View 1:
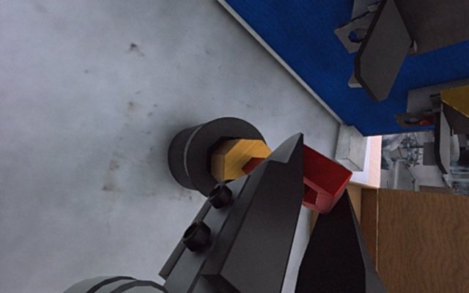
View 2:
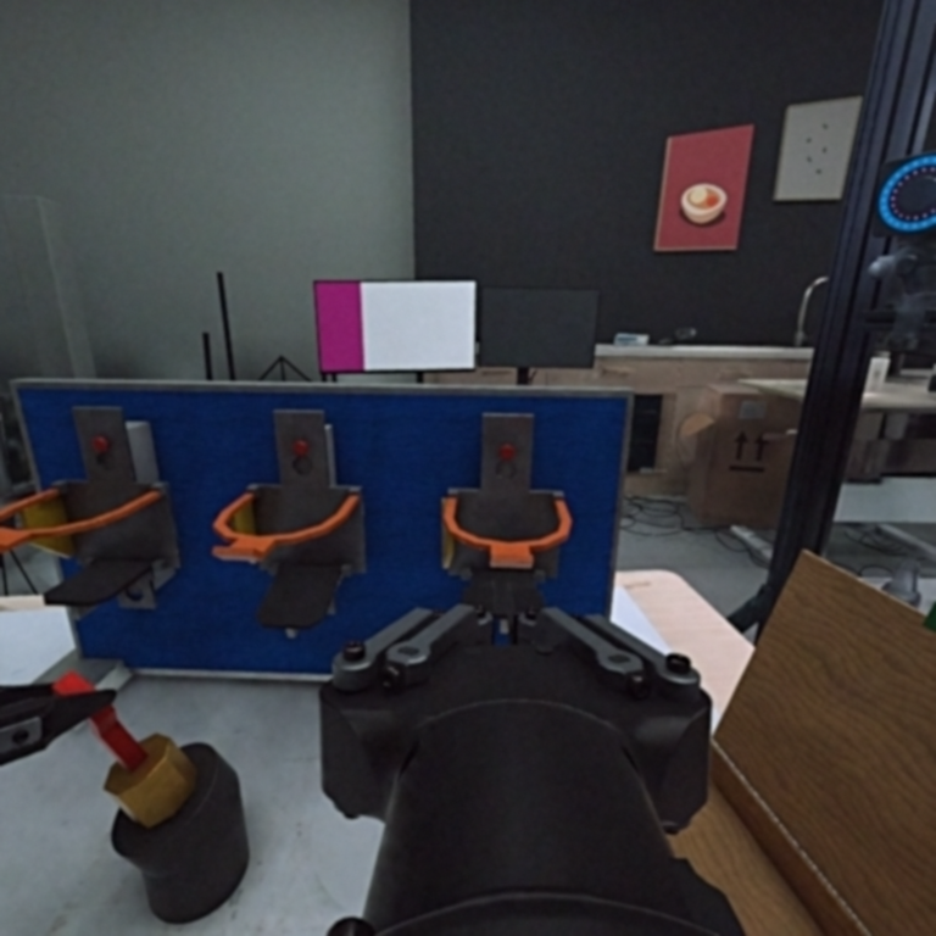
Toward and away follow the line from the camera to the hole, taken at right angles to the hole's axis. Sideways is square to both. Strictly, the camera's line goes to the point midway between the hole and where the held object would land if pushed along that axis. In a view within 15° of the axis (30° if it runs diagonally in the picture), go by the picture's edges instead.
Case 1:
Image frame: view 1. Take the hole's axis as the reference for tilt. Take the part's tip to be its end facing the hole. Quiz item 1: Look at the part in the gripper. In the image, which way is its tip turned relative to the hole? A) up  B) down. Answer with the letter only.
B

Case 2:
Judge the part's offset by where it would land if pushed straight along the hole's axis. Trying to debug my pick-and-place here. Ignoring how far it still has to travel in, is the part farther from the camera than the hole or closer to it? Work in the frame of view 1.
Farther

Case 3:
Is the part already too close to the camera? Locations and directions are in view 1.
No

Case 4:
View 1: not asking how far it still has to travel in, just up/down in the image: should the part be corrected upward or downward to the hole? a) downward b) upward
b

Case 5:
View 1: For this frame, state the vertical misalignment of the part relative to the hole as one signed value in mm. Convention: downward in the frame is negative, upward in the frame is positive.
-2 mm

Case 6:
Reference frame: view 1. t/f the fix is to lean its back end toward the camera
true

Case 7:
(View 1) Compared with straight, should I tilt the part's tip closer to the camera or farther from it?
Farther from the camera.

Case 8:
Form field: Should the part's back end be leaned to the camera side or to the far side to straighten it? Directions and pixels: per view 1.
The back end should be leaned 2° to the camera side.
